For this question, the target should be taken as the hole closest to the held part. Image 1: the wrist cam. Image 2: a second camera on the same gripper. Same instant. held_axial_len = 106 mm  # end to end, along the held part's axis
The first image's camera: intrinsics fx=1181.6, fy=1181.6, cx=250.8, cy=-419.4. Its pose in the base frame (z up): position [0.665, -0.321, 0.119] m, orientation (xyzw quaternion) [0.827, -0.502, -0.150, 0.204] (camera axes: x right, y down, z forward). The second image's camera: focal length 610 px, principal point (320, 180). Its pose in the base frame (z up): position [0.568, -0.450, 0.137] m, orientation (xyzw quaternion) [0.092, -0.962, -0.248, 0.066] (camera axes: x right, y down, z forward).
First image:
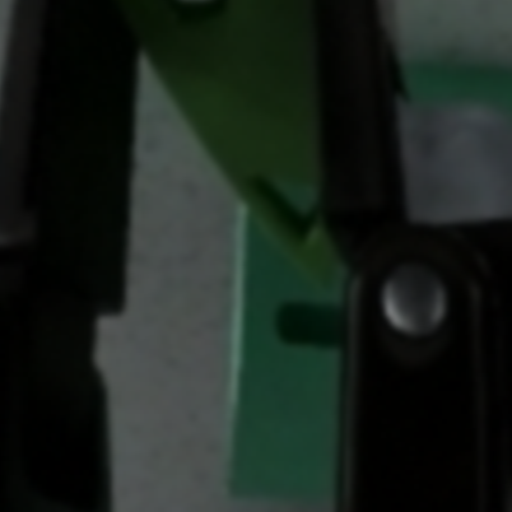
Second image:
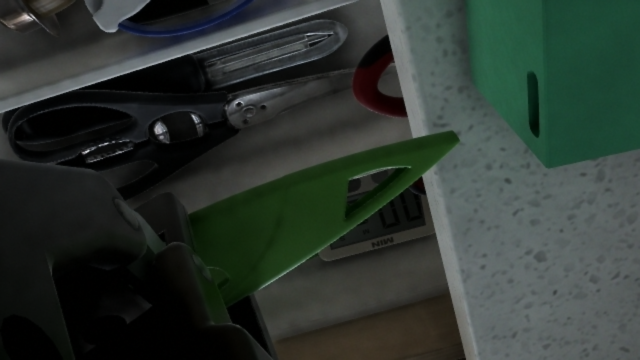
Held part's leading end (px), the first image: (325, 276)
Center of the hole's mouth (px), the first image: (326, 325)
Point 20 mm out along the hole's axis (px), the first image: (338, 247)
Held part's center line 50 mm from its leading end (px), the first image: (261, 62)
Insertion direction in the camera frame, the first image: [-0.05, 0.87, 0.49]
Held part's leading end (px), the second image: (456, 135)
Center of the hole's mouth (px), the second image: (533, 104)
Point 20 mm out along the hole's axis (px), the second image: (444, 124)
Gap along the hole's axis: 18 mm
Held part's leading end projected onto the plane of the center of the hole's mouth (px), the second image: (539, 117)
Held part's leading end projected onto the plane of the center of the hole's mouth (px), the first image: (315, 347)
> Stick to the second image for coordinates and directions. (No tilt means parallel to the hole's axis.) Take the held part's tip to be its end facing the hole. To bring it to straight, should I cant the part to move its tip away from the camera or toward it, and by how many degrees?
Tip away from the camera, 3°
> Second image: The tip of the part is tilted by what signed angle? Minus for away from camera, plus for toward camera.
+3°
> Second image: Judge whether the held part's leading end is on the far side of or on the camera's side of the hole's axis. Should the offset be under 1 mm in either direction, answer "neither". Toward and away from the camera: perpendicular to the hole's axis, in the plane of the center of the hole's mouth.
Camera's side
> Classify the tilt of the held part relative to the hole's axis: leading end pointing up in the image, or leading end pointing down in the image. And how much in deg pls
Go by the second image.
Up, 14 degrees
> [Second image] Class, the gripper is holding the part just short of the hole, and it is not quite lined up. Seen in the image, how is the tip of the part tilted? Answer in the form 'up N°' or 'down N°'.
up 14°
